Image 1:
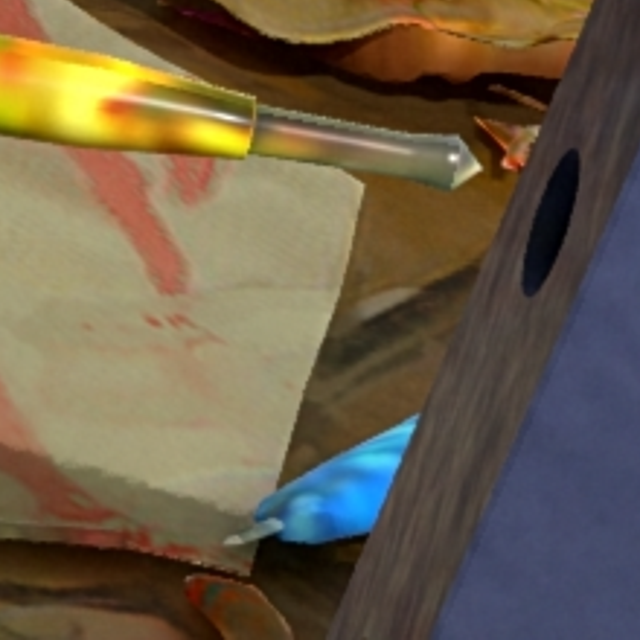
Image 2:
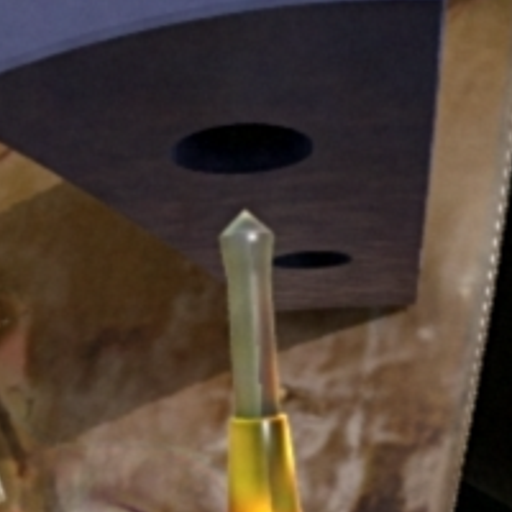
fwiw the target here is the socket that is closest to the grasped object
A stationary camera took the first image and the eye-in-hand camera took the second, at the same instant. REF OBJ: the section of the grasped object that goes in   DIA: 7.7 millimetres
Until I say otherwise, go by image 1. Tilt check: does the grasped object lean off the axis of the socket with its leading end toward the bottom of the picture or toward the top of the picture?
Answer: Up
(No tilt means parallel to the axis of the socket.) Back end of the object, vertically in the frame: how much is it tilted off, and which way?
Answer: 8°, down
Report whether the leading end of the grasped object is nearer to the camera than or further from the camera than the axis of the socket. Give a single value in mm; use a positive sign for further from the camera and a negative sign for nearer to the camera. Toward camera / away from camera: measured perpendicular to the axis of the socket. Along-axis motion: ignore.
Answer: -1
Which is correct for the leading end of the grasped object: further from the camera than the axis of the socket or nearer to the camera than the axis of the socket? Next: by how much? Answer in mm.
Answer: 1 mm nearer
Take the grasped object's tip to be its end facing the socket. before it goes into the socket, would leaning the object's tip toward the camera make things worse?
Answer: yes
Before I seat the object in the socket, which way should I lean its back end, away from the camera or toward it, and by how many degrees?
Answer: Toward the camera, by 5 degrees.
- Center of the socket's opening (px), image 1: [550, 222]
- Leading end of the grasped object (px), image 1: [482, 169]
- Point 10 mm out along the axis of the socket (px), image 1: [432, 185]
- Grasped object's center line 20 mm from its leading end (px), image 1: [230, 125]
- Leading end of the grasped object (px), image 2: [244, 210]
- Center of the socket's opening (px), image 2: [242, 150]
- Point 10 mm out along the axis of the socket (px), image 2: [248, 251]
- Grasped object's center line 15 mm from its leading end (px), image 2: [255, 378]
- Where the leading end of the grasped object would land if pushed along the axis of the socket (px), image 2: [240, 139]
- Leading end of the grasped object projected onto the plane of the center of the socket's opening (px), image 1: [564, 195]
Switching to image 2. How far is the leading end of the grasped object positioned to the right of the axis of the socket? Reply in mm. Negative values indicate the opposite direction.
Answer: 0
